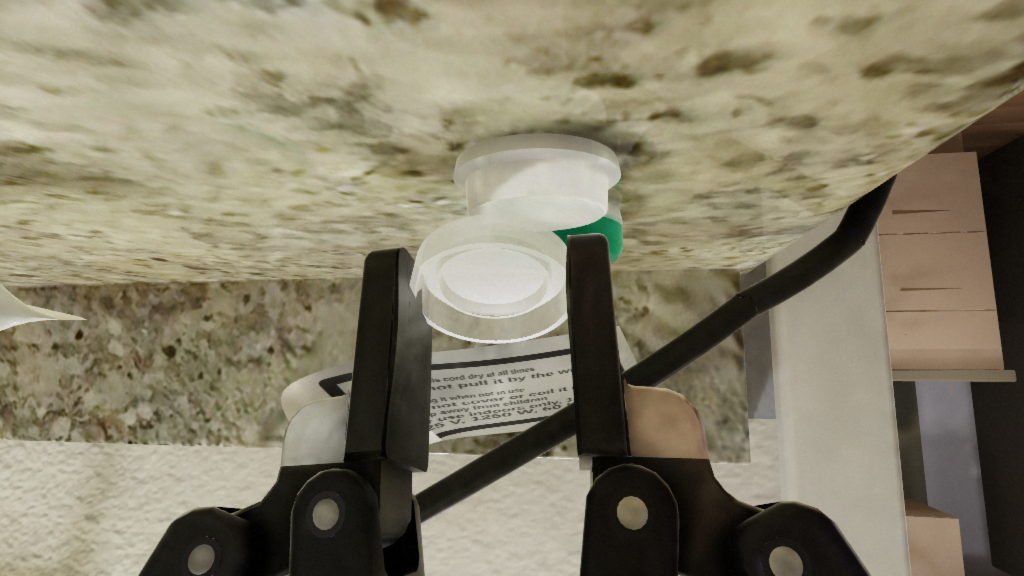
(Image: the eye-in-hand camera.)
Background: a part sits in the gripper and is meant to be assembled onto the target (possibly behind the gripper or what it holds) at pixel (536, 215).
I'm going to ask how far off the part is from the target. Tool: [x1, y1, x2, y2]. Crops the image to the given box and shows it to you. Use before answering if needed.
[400, 120, 750, 470]
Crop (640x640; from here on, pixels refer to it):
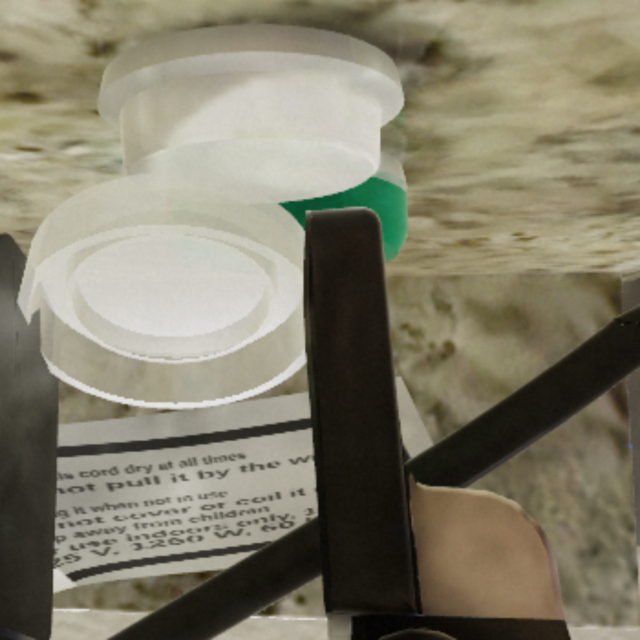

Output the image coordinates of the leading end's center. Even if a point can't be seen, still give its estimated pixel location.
[172, 273]

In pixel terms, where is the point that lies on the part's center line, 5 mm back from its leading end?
[170, 311]

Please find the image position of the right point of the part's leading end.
[318, 274]

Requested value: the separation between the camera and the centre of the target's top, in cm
10.5 cm

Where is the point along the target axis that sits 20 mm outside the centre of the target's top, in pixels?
[250, 363]

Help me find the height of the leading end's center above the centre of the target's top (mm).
10.0

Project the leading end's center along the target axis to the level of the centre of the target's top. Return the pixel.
[173, 183]

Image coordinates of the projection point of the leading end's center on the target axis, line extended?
[250, 267]

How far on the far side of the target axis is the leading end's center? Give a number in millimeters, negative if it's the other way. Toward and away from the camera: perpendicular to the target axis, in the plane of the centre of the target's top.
3.5

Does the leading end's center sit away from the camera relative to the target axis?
yes

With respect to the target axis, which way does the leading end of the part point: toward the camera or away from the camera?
away

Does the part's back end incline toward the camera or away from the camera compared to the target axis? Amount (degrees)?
28° toward
